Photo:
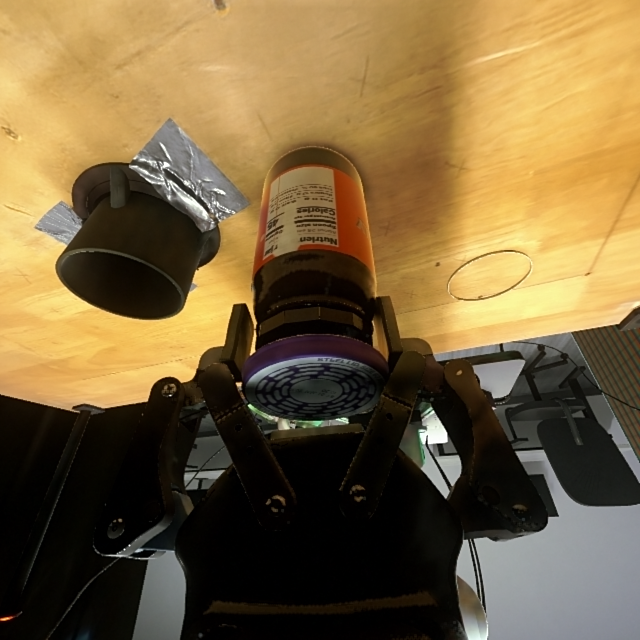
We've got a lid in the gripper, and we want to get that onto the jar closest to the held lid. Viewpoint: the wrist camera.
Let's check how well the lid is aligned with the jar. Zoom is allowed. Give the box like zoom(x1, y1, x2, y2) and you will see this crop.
zoom(210, 200, 430, 420)
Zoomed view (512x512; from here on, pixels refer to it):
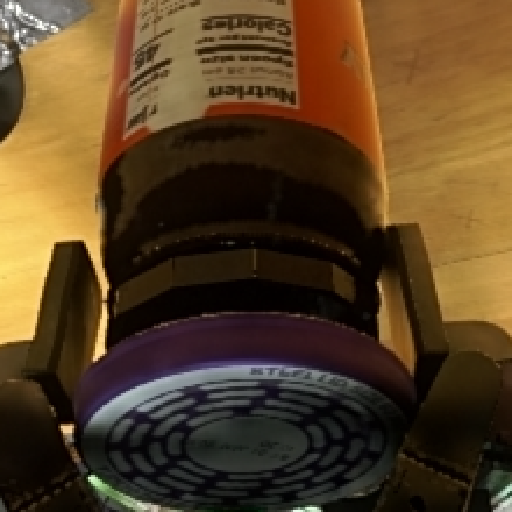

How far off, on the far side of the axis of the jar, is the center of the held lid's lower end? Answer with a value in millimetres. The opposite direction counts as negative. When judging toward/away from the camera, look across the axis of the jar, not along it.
-6

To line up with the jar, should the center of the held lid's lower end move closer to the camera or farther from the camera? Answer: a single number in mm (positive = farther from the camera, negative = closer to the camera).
+6

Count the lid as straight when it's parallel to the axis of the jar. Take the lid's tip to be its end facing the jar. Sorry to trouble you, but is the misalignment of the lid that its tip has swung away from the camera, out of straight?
Yes
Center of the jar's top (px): [243, 351]
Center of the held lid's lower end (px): [245, 411]
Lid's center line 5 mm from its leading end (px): [246, 434]
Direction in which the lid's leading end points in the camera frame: [-0.04, -0.77, 0.64]
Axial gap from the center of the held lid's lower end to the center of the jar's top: 16 mm
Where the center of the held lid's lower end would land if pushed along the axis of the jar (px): [244, 339]
